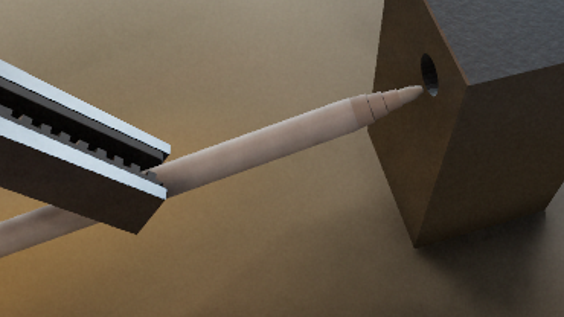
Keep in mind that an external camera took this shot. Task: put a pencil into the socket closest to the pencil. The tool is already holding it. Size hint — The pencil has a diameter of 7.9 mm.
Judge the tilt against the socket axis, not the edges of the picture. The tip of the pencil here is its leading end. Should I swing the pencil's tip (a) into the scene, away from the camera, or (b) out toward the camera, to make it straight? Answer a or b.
a
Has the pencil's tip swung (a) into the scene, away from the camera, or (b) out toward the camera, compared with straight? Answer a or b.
b
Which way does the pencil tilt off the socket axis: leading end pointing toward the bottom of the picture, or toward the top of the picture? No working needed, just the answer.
up
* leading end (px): (423, 88)
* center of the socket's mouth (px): (429, 74)
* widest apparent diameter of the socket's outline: 44 px
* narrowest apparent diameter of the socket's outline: 15 px
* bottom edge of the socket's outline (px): (434, 96)
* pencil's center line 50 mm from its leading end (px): (221, 161)
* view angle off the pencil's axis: 86 degrees
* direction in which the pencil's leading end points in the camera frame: [0.94, -0.34, -0.02]
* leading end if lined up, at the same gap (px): (421, 76)
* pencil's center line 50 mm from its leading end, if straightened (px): (207, 140)
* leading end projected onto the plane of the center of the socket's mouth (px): (431, 87)
